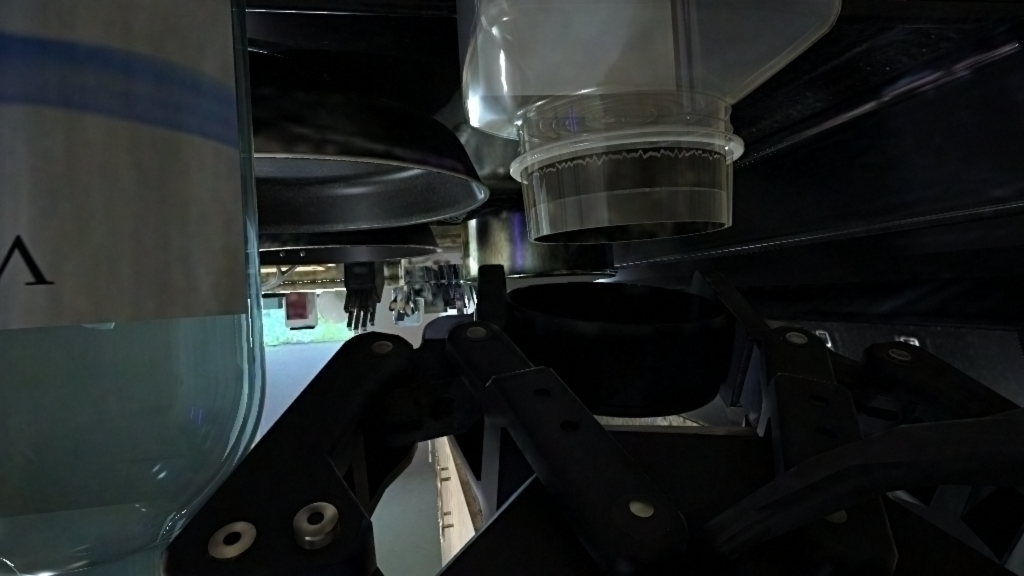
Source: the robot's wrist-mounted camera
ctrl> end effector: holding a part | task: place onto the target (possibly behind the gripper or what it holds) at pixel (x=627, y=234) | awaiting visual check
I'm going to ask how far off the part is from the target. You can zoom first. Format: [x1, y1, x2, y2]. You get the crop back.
[480, 110, 850, 480]
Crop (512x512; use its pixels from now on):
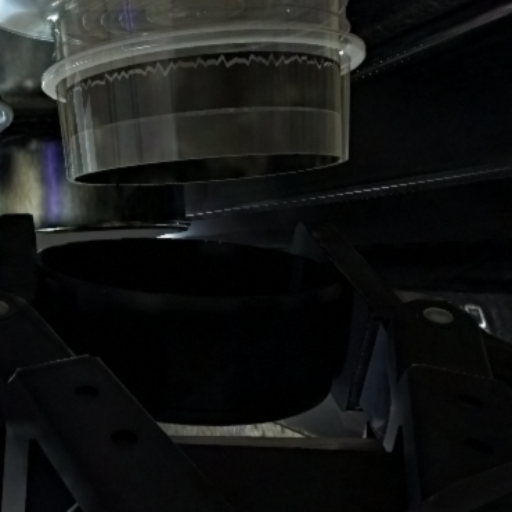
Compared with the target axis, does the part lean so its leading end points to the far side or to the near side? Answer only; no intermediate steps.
near side
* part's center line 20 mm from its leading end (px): [176, 368]
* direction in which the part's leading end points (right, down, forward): [0.03, -0.98, -0.18]
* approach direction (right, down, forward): [-0.06, -1.00, 0.01]
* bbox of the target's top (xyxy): [67, 152, 348, 185]
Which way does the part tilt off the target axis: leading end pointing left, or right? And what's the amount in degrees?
right, 7.0 deg
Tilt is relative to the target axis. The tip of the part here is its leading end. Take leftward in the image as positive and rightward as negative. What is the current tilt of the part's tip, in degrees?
-7.0°
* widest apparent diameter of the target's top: 282 px
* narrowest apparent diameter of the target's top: 25 px
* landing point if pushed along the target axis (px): [177, 174]
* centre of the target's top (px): [203, 171]
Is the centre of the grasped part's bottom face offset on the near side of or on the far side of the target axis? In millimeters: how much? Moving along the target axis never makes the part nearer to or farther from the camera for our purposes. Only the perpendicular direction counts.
Can't tell exactly from this view: probably between 7.0 mm to the near side and 5.0 mm to the far side. I'd look again from closer, or from another side.
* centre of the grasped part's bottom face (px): [182, 262]
